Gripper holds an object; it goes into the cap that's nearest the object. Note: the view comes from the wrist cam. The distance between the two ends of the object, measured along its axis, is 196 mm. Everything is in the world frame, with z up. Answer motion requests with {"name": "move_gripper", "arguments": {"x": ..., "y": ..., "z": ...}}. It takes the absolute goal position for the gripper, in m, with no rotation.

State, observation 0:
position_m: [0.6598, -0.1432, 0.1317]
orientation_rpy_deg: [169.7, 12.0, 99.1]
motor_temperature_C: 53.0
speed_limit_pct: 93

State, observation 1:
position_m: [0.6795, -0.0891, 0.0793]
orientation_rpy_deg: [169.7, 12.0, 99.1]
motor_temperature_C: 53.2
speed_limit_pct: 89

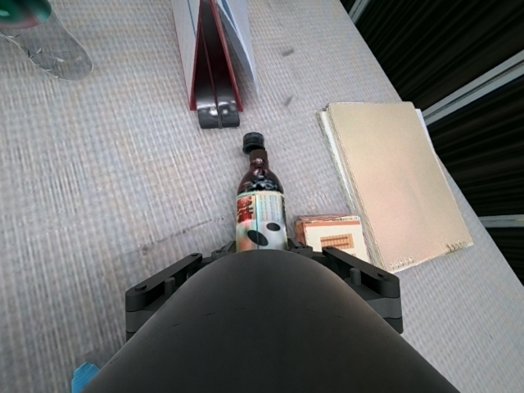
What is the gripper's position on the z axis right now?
0.0793 m

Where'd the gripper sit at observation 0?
[0.6598, -0.1432, 0.1317]
